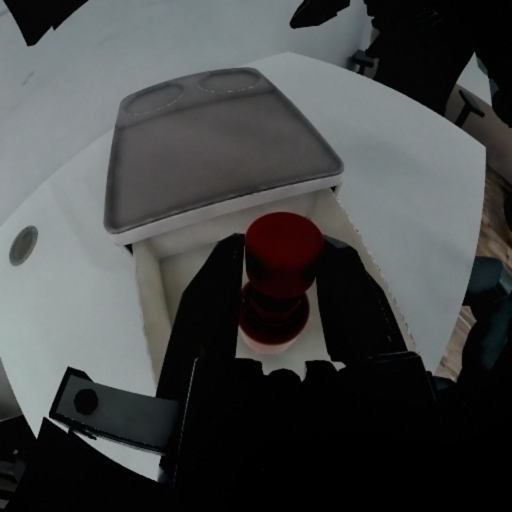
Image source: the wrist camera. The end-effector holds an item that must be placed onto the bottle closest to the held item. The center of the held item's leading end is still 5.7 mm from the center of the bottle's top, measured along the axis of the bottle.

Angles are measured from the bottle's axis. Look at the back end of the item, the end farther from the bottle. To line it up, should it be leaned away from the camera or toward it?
Toward it
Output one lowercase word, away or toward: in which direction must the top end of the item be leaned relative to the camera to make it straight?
toward
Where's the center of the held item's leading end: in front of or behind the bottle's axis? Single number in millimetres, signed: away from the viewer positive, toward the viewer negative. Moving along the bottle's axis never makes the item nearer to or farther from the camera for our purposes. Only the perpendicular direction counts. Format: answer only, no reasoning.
6.1
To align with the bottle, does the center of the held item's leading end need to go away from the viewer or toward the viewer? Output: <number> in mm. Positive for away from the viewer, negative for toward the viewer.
-6.1
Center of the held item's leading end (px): [281, 268]
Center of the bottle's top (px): [276, 285]
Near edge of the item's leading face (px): [275, 298]
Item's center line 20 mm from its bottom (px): [285, 235]
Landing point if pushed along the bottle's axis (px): [280, 273]
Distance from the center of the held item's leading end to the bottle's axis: 6.1 mm
